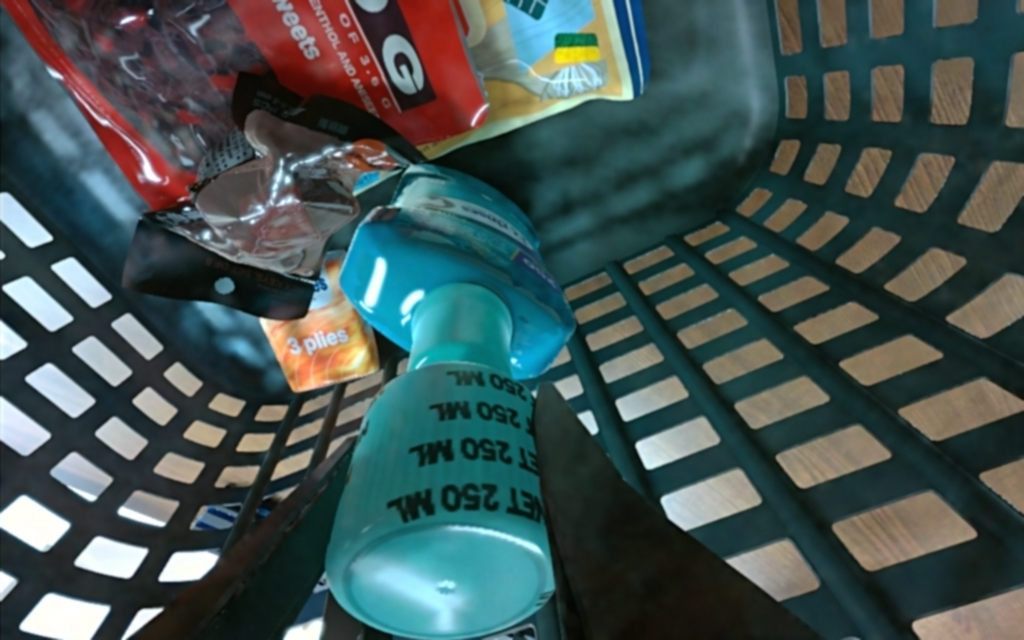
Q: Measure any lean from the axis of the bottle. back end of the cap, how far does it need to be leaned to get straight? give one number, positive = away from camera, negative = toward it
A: -2°
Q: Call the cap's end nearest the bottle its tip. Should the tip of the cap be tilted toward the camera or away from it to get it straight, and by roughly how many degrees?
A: Away from the camera, 2°
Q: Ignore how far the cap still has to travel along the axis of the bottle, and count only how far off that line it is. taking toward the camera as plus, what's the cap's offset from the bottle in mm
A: +2.6 mm
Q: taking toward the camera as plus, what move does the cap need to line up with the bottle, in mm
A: -2.6 mm
